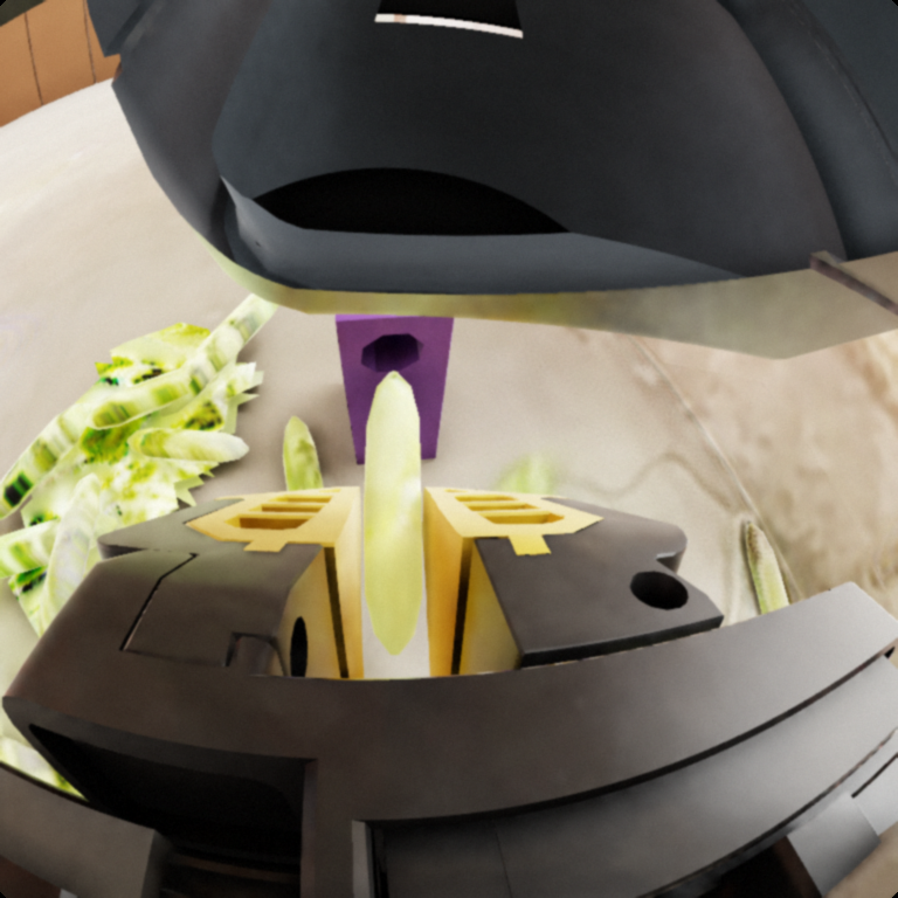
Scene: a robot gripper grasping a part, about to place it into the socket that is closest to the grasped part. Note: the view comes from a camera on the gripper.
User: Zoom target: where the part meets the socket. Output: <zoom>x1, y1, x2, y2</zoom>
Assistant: <zoom>260, 280, 590, 610</zoom>
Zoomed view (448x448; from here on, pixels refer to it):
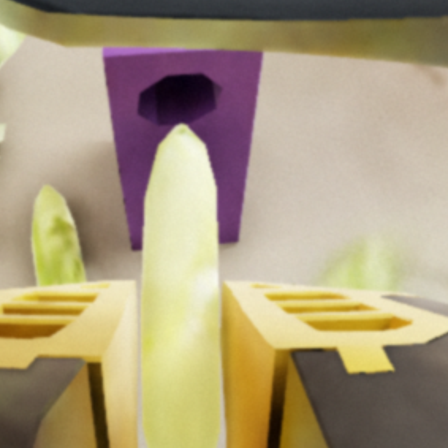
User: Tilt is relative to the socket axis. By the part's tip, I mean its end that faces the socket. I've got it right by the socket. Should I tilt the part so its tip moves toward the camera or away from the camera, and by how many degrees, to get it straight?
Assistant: Tip away from the camera, 14°
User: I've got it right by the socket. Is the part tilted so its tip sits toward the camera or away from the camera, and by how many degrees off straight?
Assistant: Tip toward the camera, 14°
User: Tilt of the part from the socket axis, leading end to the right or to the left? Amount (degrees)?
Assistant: Right, 6°
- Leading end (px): (181, 126)
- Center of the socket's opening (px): (179, 100)
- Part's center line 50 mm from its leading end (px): (180, 387)
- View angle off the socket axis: 46°
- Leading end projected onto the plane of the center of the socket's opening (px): (178, 100)
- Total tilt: 15°
